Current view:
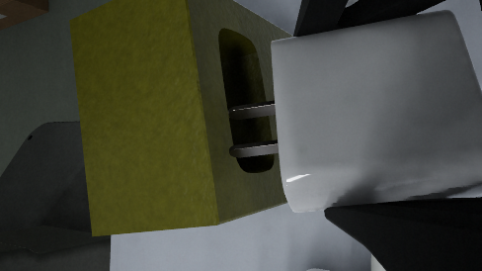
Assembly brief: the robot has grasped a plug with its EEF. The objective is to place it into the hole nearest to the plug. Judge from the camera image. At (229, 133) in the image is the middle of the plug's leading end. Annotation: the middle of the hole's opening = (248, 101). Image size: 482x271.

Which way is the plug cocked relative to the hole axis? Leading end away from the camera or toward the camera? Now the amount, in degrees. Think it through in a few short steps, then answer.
If it were straight, the plug would be seen about 61° from end-on
It's seen about 77° from end-on
Its back end leans 77 - 61 = 16° away from the camera, so its leading end points toward the camera
=> Toward, 16°

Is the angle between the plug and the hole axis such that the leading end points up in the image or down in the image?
Up

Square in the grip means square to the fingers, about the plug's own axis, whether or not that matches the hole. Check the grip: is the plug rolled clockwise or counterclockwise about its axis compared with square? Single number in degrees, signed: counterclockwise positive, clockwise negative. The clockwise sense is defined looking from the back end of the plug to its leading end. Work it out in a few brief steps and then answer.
Across its leading end, its midline runs from (228, 112) to (229, 154)
Square in the fingers, that would run from (227, 110) to (231, 156)
So it's rolled about 16° clockwise
=> -16

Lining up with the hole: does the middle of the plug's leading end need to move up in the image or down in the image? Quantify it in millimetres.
Up, 8.7 mm

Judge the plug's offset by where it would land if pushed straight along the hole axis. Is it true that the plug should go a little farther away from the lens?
Yes

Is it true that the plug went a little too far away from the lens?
No

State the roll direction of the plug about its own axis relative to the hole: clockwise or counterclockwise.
Clockwise

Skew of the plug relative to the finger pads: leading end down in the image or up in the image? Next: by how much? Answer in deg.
0°
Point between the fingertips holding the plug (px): (327, 124)
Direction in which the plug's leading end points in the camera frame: [-0.96, 0.13, 0.23]
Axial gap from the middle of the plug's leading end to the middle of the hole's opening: 4.8 mm
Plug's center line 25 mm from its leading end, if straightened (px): (308, 116)
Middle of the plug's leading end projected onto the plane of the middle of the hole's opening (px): (215, 135)
